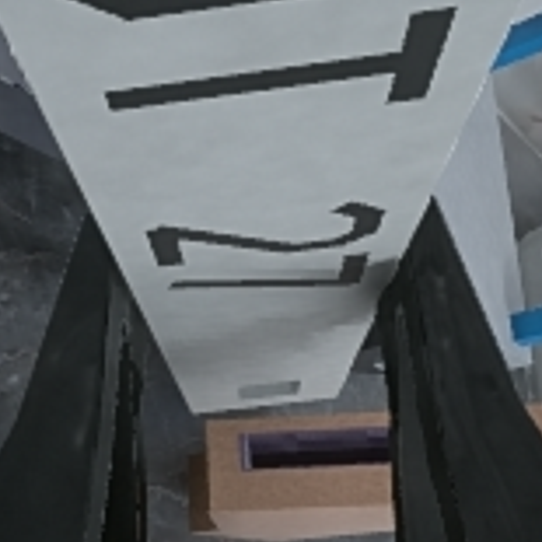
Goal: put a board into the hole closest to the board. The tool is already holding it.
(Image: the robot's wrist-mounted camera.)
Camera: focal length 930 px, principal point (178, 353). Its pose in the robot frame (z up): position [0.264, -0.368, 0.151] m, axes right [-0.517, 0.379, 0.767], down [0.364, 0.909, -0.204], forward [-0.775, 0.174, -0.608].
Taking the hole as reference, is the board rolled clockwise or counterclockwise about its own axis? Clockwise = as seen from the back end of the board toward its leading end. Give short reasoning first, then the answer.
Across its leading end, its midline runs from (191, 403) to (335, 386)
Matched to the hole, that would run from (190, 398) to (336, 391)
So it's rolled about 4° counterclockwise
Final answer: counterclockwise
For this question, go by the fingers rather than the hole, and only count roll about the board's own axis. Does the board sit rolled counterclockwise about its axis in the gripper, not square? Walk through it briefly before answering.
Across its leading end, its midline runs from (191, 403) to (335, 386)
Square in the fingers, that would run from (190, 397) to (336, 392)
So it's rolled about 5° counterclockwise
Final answer: yes
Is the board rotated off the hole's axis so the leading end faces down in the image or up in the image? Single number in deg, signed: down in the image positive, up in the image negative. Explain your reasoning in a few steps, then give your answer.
Leading end at (262, 395)
50 mm back along its center line: (263, 349)
If it were straight, that would be at (257, 328)
The difference has a component of 20.8 px down in the image
At about 5.22 px/mm, that's 20.8 / 5.22 = 4.0 mm
Its back end leans asin(4.0 / 50) = 5° that way, so its leading end points up in the image
Final answer: -5
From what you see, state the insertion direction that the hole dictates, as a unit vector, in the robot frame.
[-0.69, 0.47, -0.55]
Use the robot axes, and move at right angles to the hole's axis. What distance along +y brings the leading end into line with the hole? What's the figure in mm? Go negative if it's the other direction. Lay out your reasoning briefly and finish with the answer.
Move right ≈ 14.2 mm, along [-0.45, 0.33, 0.83]
Move down in the image ≈ 10.8 mm, along [0.57, 0.82, -0.02]
y: 14.2 × 0.33 + 10.8 × 0.82 = 13.5 mm
Final answer: +13.5
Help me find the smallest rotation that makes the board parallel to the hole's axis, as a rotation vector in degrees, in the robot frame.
[3, -1, -4]
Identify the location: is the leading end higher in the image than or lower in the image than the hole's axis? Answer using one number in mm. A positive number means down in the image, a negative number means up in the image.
-10.8
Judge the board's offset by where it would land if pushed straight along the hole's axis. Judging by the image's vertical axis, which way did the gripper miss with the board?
Up
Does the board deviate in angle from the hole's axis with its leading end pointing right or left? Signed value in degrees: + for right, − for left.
-1
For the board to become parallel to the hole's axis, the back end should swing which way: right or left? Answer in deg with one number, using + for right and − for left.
-1
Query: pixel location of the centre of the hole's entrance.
(324, 448)
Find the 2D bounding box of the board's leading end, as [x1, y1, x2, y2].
[190, 376, 337, 413]
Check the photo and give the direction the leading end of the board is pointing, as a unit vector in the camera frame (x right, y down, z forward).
[0.09, 0.21, 0.97]
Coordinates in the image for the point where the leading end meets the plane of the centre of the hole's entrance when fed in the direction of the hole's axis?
(263, 405)
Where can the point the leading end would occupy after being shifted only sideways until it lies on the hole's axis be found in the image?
(326, 439)
